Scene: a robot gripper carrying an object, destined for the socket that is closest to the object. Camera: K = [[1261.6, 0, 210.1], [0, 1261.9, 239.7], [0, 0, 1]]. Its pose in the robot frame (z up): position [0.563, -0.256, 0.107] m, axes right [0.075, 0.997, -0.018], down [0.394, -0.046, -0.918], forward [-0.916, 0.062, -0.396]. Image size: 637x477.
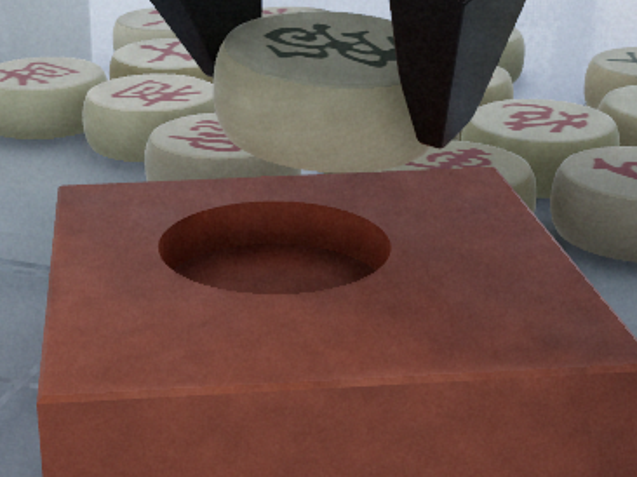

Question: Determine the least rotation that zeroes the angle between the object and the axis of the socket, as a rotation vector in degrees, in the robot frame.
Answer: [2, -6, 0]
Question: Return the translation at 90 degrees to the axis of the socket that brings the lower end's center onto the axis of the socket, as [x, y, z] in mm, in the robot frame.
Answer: [3.4, -8.9, 0.0]
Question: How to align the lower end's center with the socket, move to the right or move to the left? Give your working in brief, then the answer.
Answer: Lower end at (328, 126), socket at (274, 243)
Gap along the axis ≈ 18.3 mm
Pushed straight in, it lands at (325, 233)
Its miss has a component of 51.7 px to the right
Scale that way ≈ 6.19 px/mm
Offset = 51.7 / 6.19 = 8.4 mm
Final answer: left
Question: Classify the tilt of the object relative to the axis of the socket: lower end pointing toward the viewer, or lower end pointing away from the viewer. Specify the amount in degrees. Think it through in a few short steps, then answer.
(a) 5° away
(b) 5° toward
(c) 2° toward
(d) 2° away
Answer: If it were straight, the object would be seen about 72° from end-on
It's seen about 67° from end-on
Its rear end leans 72 - 67 = 5° toward the viewer, so its lower end points away from the viewer
Final answer: a
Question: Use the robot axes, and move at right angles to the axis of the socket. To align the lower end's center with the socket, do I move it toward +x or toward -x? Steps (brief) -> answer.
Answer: Move to the right ≈ -8.3 mm, along [0.14, 0.99, 0.00]
Move away from the viewer ≈ -4.6 mm, along [-0.99, 0.14, 0.00]
x: -8.3 × 0.14 + -4.6 × -0.99 = 3.4 mm
Final answer: +x
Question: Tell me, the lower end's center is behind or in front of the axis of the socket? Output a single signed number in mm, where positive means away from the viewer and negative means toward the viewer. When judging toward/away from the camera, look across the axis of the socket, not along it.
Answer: 4.6
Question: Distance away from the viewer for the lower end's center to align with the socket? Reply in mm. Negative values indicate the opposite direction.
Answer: -4.6
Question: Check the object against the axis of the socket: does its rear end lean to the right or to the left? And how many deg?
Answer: 3° right
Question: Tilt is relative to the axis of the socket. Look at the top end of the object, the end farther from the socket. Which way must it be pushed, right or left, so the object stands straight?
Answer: Left
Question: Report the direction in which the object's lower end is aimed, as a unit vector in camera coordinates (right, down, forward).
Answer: [-0.03, 0.88, 0.48]
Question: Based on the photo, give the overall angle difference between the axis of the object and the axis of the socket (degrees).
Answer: 6
